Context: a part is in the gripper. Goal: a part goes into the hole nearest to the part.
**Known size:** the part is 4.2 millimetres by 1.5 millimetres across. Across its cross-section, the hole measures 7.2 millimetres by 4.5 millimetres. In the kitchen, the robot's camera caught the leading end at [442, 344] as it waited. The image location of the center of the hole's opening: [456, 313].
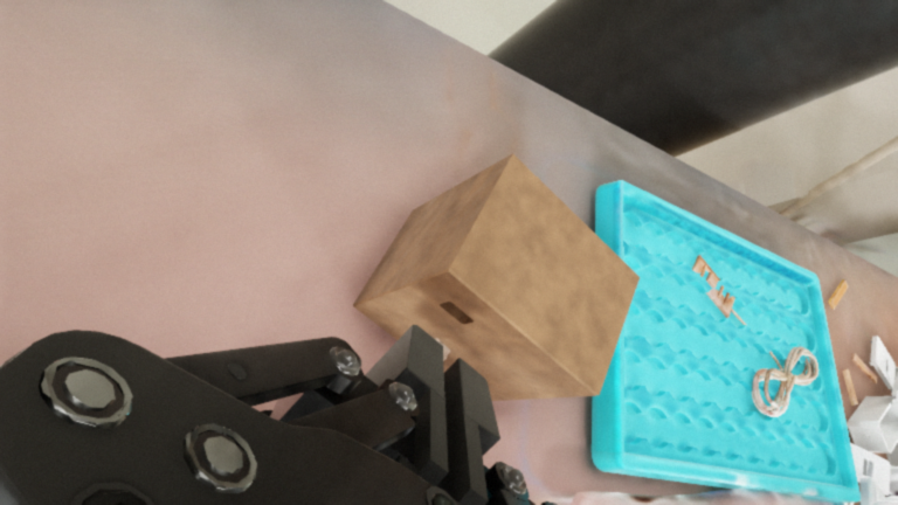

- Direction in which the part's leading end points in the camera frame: [0.50, -0.70, 0.50]
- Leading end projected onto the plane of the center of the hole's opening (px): [458, 314]
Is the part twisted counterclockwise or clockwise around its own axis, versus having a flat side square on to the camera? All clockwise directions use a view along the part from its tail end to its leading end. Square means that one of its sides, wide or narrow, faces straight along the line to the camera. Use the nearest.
Clockwise
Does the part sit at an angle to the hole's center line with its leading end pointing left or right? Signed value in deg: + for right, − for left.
+5
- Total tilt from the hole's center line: 5°
